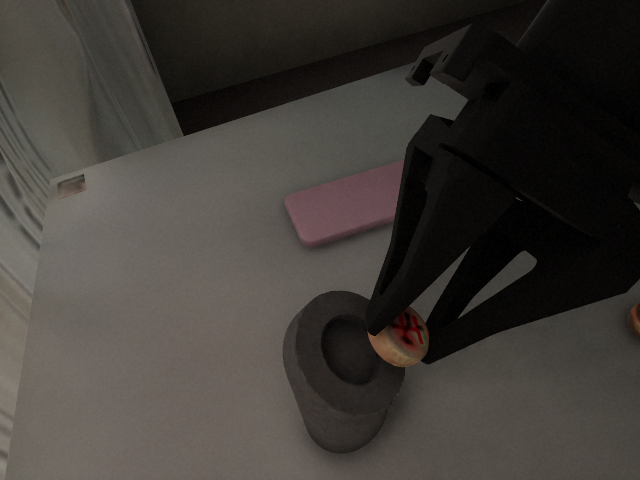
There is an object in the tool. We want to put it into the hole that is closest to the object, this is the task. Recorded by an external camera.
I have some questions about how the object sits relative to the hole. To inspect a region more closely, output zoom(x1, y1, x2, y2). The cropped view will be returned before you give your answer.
zoom(270, 270, 430, 430)
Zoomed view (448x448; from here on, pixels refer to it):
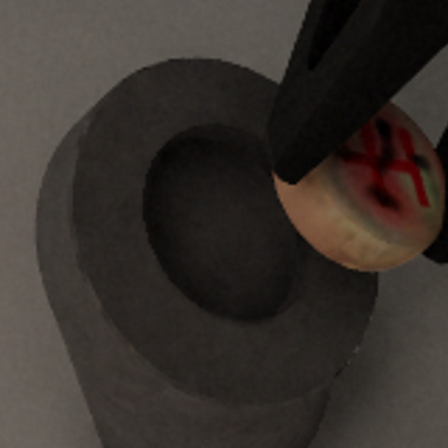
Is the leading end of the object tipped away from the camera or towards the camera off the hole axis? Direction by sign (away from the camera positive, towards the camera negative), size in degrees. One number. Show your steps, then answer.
If it were straight, the object would be seen about 40° from end-on
It's seen about 46° from end-on
Its tail end leans 46 - 40 = 6° away from the camera, so its leading end points towards the camera
Final answer: -6
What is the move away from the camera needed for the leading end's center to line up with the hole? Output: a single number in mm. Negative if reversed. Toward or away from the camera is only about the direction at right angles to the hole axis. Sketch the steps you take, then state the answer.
Leading end at x=340, y=191, hole at x=233, y=218
Gap along the axis ≈ 11.5 mm
Pushed straight in, it lands at x=300, y=214
Its miss has a component of 59.8 px away from the camera
Scale that way ≈ 5.1 px/mm
Offset = 59.8 / 5.1 = 11.7 mm
Final answer: -11.7
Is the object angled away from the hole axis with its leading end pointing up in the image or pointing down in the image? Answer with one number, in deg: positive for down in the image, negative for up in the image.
5
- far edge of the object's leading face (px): x=389, y=162
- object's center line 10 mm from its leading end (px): x=380, y=161
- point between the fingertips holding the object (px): x=349, y=198
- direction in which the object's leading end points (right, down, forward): [-0.46, 0.59, 0.66]
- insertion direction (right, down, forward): [-0.43, 0.51, 0.75]
